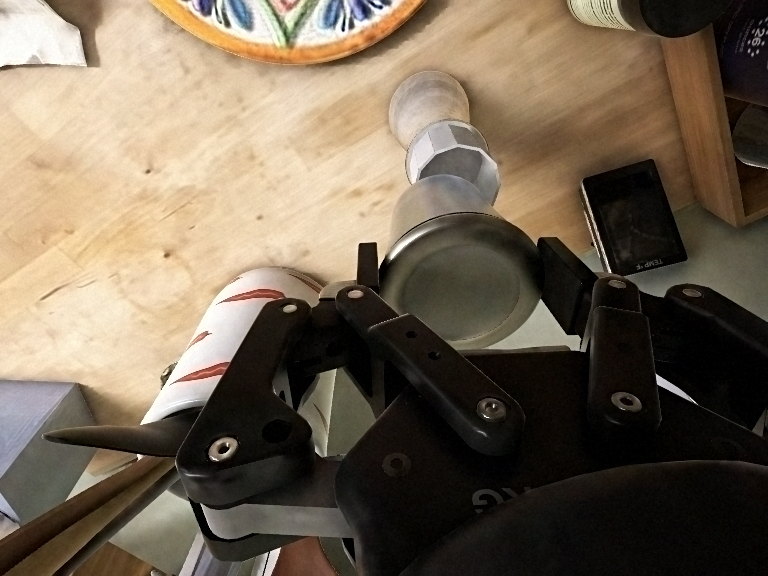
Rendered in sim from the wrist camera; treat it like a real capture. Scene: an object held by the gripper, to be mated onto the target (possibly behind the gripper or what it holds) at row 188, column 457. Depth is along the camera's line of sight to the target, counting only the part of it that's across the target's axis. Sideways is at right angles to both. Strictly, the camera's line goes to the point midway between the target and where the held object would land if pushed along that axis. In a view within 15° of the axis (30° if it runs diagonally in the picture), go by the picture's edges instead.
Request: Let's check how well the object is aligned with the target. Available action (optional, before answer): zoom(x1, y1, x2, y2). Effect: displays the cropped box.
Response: zoom(290, 50, 580, 340)
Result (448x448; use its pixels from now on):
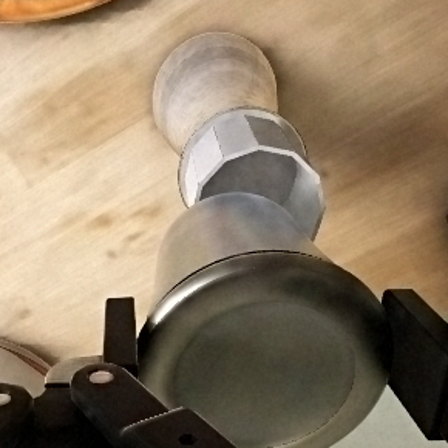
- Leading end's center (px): (230, 263)
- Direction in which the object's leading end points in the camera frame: [-0.03, -0.59, 0.81]
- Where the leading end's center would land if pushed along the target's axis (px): (228, 257)
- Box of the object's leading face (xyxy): [156, 191, 304, 325]

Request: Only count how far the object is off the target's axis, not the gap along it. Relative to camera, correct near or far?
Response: Near

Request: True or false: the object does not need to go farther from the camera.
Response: True

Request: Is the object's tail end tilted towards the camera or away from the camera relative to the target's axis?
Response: Away
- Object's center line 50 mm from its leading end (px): (255, 351)
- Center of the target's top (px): (258, 213)
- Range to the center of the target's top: 21.7 cm
